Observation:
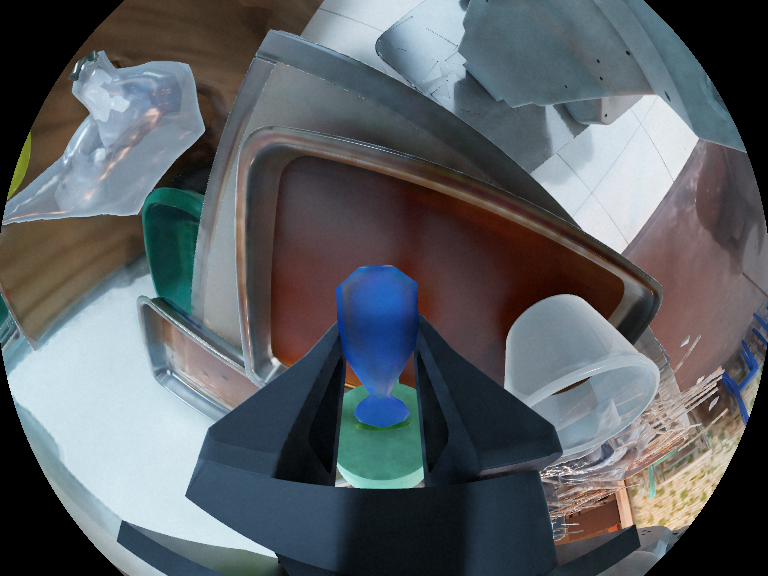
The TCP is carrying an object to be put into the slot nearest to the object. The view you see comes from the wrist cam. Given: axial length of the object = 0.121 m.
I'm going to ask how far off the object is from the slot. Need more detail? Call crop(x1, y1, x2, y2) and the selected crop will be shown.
crop(310, 230, 530, 450)
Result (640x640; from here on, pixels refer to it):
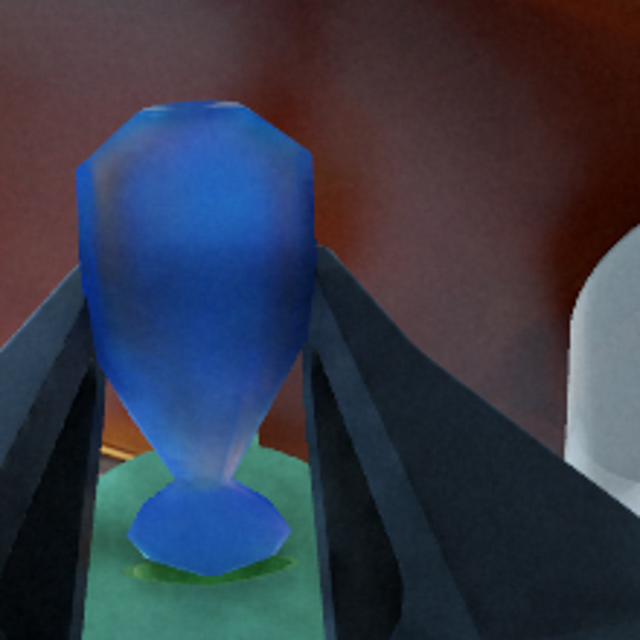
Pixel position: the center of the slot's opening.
[210, 569]
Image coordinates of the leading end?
[211, 569]
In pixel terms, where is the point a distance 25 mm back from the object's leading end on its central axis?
[209, 523]
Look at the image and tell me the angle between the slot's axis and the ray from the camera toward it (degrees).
29
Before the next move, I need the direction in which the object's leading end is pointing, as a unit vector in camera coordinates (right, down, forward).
[0.01, 0.79, 0.62]
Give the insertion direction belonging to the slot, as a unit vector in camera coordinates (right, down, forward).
[0.03, 0.85, 0.53]
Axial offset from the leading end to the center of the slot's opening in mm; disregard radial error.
7 mm
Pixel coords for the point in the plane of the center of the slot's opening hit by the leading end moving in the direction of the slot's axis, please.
[212, 582]
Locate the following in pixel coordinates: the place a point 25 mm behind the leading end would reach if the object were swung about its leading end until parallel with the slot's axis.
[206, 512]
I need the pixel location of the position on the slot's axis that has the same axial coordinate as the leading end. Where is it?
[209, 556]
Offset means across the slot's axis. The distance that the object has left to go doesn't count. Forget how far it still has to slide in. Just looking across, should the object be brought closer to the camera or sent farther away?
farther away
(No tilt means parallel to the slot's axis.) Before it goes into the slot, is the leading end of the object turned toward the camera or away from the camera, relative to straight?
away
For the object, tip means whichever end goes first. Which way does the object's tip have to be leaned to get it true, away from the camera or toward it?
Toward
